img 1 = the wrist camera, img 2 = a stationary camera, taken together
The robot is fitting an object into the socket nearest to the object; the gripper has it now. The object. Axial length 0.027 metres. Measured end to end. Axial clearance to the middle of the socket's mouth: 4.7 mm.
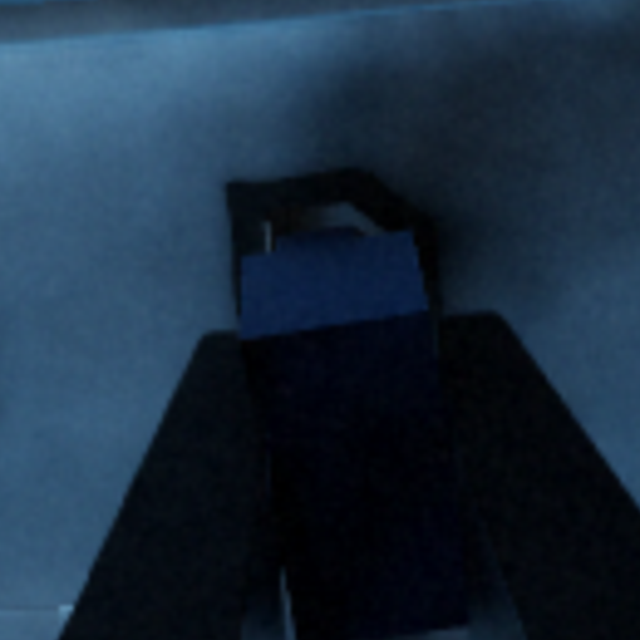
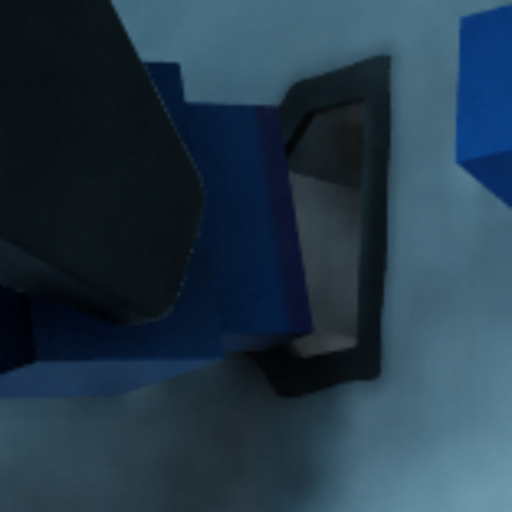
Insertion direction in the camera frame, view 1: [0.04, -0.37, 0.93]

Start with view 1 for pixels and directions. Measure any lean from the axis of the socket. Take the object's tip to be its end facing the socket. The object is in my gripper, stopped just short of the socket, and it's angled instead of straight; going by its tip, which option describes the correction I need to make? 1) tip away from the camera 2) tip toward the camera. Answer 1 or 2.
2
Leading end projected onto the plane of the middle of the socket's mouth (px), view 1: [343, 301]
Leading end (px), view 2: [260, 231]
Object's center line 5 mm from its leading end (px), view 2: [207, 231]
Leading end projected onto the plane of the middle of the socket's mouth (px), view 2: [310, 244]
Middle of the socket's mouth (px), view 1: [339, 313]

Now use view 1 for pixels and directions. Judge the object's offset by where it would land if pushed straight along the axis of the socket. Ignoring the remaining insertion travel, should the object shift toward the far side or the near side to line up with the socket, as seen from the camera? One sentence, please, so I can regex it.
It should shift toward the far side.

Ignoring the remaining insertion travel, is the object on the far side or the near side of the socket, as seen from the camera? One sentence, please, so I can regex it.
It is on the near side.
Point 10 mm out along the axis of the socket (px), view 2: [208, 203]
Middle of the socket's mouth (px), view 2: [314, 230]
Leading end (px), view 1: [346, 333]
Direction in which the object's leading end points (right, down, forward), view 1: [0.06, -0.19, 0.98]
